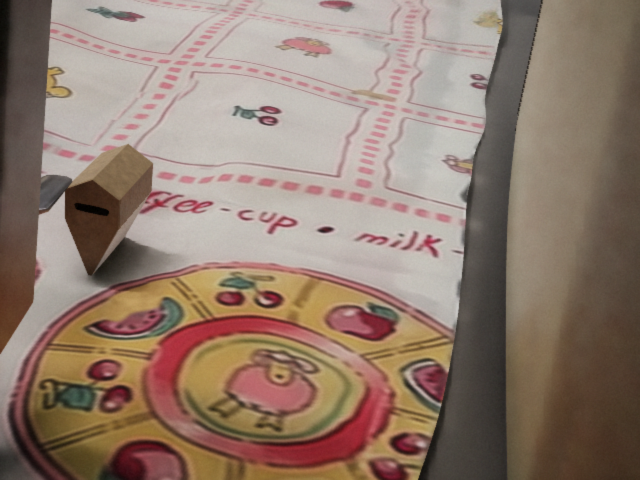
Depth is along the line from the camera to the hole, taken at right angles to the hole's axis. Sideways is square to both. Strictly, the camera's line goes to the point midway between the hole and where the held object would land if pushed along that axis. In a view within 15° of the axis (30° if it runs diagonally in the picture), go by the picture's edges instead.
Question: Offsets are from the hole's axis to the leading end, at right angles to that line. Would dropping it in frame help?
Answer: Yes
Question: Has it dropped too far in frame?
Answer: No
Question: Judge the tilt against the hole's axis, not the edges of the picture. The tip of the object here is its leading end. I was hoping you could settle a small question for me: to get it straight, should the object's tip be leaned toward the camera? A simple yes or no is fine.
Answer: Yes
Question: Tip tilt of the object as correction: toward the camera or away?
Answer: As correction, the tip should be tilted 9° toward the camera.
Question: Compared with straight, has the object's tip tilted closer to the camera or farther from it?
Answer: Farther from the camera.
